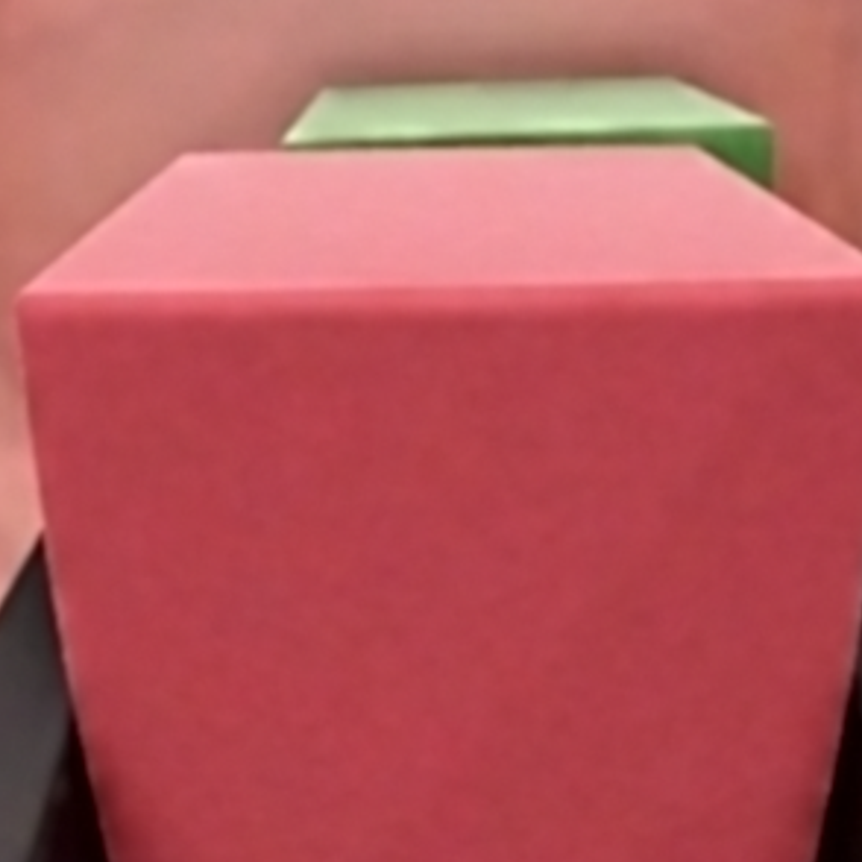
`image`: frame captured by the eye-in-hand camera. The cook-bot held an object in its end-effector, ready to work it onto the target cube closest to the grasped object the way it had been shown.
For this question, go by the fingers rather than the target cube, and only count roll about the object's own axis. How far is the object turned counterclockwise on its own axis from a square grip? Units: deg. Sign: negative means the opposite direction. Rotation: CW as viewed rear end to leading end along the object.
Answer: -1
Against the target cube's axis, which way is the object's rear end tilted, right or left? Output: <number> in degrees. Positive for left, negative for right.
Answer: 0
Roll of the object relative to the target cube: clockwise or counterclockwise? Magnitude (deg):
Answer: 1° clockwise
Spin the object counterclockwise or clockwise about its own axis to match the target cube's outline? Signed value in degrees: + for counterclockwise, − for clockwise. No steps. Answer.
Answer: 1
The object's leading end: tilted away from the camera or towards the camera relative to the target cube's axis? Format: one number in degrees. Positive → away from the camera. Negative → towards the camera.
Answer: 0
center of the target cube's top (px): (537, 372)
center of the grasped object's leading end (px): (443, 395)
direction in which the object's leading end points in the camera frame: [-0.04, -0.23, 0.97]
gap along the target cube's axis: 3.2 mm
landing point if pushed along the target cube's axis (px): (442, 384)
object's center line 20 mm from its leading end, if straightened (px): (448, 481)
